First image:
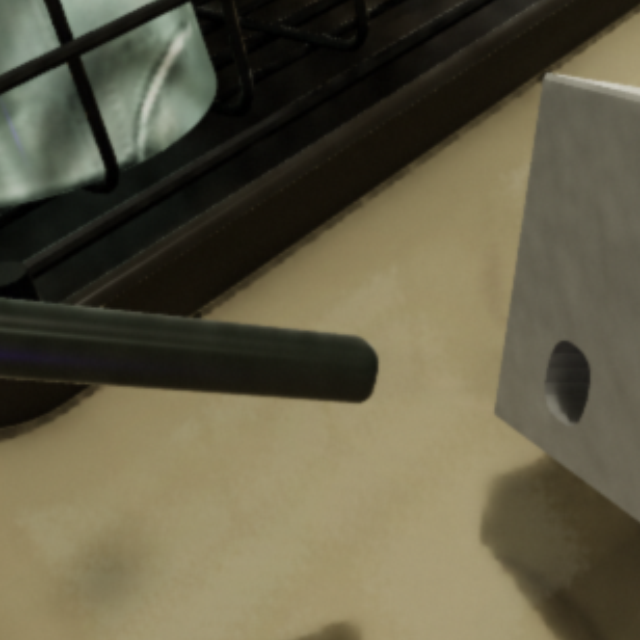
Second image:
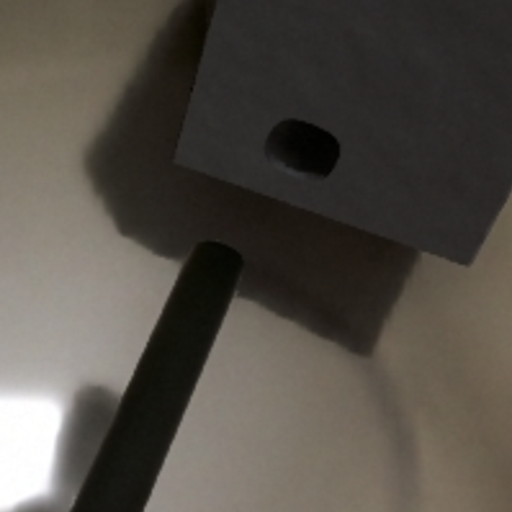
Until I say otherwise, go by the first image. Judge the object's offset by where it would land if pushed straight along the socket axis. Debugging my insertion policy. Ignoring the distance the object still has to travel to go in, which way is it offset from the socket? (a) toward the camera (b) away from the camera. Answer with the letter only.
b
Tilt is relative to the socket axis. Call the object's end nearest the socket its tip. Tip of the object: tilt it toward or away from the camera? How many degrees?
Toward, 3°
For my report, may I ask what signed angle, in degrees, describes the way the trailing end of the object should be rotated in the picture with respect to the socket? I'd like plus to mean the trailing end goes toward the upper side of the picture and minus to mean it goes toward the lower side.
-5°
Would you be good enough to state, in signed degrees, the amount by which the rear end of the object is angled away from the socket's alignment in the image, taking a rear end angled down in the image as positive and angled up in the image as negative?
-5°
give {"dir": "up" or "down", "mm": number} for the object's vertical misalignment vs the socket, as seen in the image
{"dir": "up", "mm": 1.7}
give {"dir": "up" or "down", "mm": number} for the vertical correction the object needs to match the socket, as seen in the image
{"dir": "down", "mm": 1.7}
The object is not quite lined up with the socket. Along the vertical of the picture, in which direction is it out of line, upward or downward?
Upward
